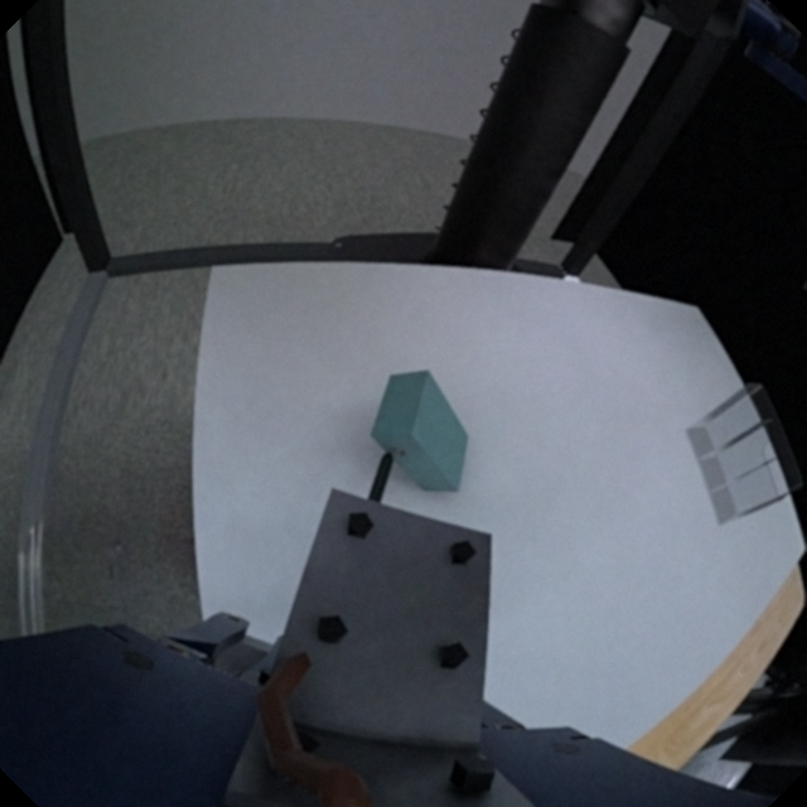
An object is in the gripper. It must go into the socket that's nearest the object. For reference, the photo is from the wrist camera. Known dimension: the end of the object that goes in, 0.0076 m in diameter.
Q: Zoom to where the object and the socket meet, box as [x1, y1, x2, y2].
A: [340, 420, 470, 550]
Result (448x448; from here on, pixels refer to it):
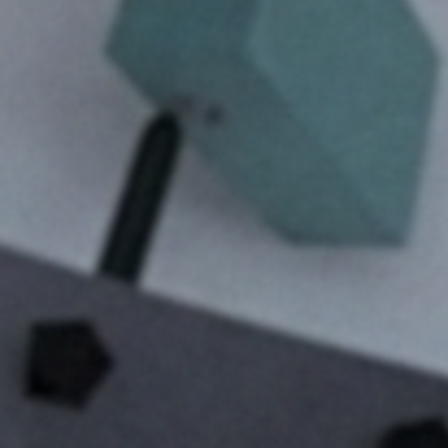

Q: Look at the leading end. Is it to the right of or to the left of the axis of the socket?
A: Left

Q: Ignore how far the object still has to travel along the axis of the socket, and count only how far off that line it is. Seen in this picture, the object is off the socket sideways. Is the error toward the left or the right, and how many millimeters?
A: Toward the left, 4.2 mm

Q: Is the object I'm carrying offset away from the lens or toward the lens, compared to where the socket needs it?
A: It's offset away from the lens.

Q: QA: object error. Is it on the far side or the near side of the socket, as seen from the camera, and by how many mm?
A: Far side, 2.7 mm

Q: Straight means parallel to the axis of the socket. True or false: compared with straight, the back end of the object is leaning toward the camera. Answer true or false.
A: true

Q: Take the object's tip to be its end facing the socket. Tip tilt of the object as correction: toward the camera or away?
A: As correction, the tip should be tilted 9° toward the camera.
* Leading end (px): x=169, y=113
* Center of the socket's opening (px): x=197, y=110

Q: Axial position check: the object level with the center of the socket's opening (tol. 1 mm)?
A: Yes
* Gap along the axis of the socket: 0.6 mm
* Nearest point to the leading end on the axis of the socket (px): x=196, y=113
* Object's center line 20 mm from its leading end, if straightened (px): x=137, y=222
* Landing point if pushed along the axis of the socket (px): x=170, y=110
